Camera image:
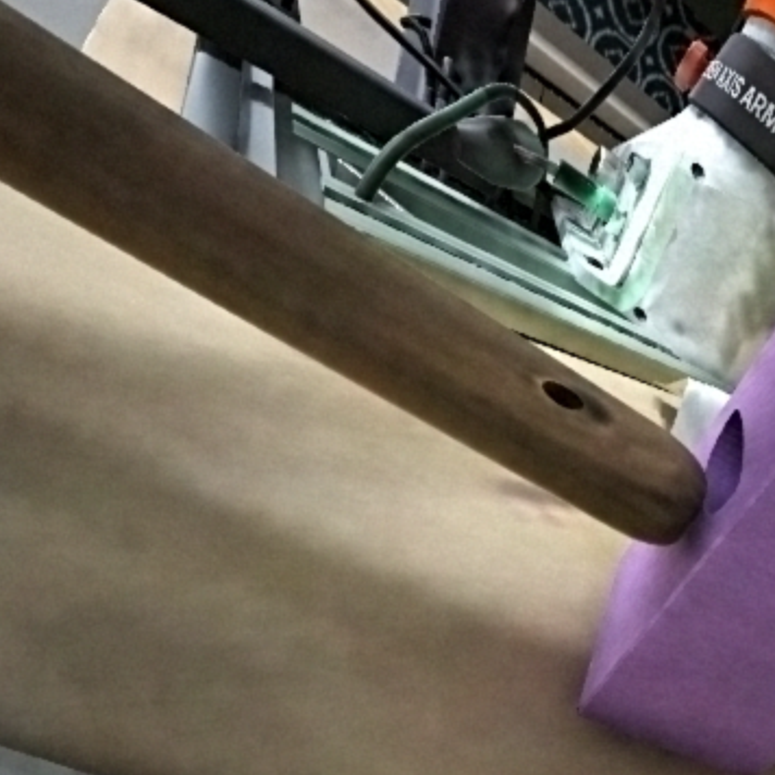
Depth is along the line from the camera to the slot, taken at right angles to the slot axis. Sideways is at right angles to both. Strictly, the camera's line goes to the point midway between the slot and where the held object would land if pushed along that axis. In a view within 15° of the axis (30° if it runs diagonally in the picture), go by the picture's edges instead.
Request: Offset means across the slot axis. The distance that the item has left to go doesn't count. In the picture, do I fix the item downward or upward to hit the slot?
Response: Fix it upward in the picture.
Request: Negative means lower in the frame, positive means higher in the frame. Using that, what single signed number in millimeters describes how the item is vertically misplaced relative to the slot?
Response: -9.1 mm
